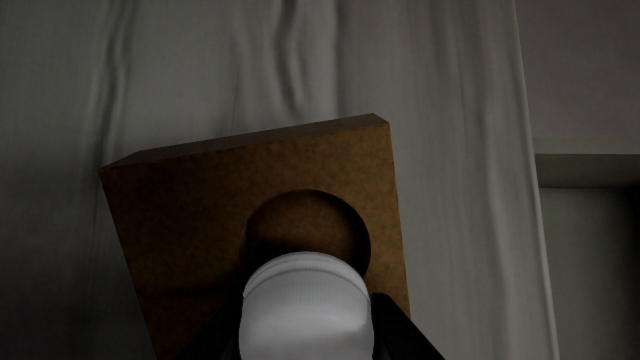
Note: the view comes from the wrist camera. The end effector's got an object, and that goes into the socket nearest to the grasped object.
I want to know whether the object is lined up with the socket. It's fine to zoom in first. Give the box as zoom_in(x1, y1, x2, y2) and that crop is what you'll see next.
zoom_in(190, 100, 450, 360)
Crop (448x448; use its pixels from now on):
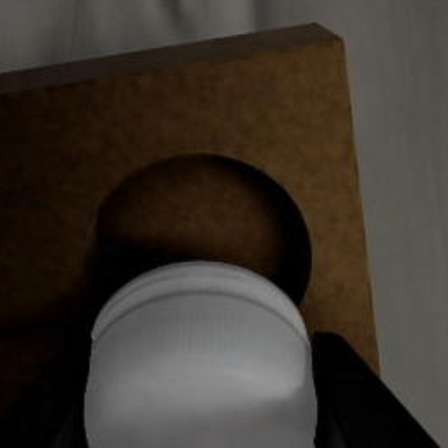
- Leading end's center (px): (199, 350)
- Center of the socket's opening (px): (198, 262)
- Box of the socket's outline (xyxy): [84, 154, 311, 362]
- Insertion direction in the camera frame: [-0.03, -0.26, 0.97]
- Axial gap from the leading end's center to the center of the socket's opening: 8.8 mm
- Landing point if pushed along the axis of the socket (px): (199, 319)
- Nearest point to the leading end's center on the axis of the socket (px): (198, 289)

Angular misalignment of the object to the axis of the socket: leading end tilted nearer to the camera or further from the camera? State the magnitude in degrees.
9° nearer

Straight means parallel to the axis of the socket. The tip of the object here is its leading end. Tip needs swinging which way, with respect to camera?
Away from the camera.

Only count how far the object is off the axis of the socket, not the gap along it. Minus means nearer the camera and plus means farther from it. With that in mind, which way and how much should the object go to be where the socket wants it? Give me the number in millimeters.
-10.1 mm

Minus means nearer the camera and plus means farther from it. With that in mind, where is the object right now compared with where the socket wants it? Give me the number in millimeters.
+10.1 mm
